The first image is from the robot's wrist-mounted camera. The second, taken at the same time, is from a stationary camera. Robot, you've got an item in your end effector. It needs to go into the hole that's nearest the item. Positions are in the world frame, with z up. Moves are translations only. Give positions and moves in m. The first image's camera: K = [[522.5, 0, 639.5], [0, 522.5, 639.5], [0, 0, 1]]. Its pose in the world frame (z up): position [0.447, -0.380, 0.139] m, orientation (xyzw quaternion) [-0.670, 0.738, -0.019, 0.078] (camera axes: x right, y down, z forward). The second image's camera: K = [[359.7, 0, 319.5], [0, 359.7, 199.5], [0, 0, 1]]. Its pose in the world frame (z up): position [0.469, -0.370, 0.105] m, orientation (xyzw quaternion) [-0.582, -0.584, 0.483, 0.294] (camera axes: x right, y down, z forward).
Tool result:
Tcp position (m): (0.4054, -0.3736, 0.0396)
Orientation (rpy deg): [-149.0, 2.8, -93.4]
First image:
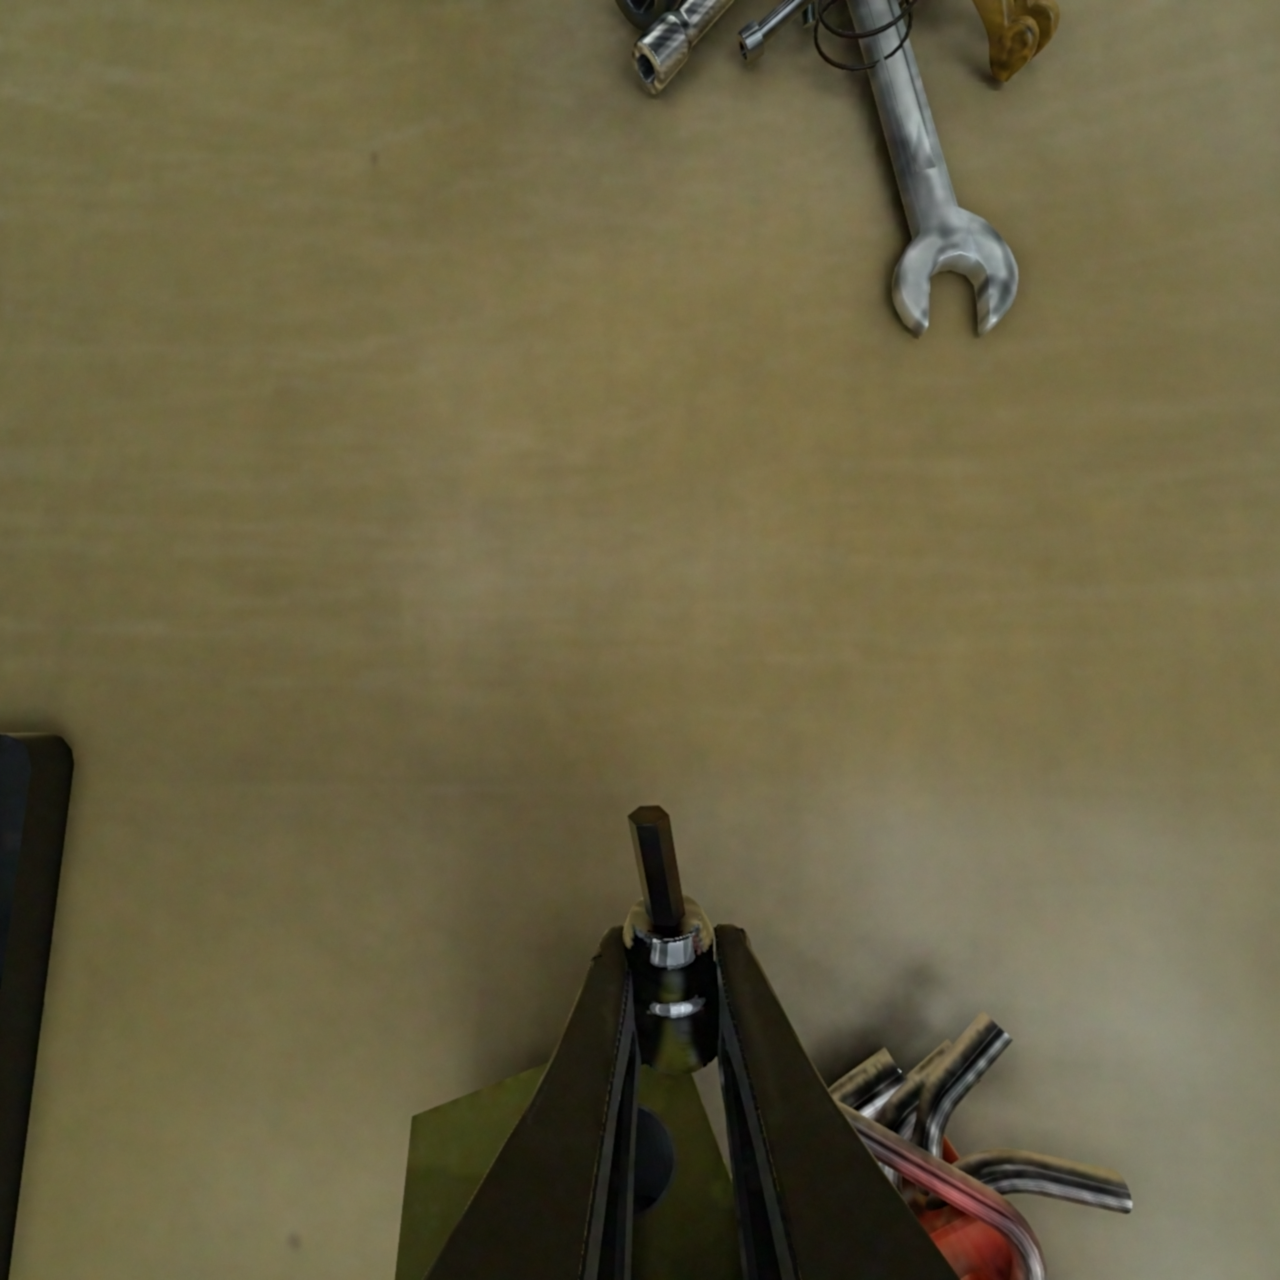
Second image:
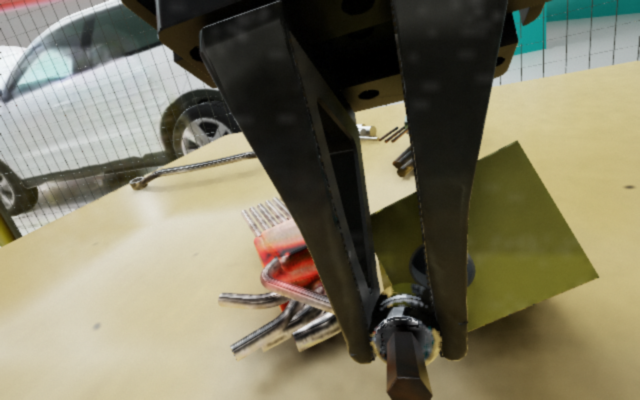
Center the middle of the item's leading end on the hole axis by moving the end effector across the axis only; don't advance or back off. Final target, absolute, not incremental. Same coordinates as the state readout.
(0.4022, -0.3627, 0.0461)
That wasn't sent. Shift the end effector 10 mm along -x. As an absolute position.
(0.3954, -0.3736, 0.0396)
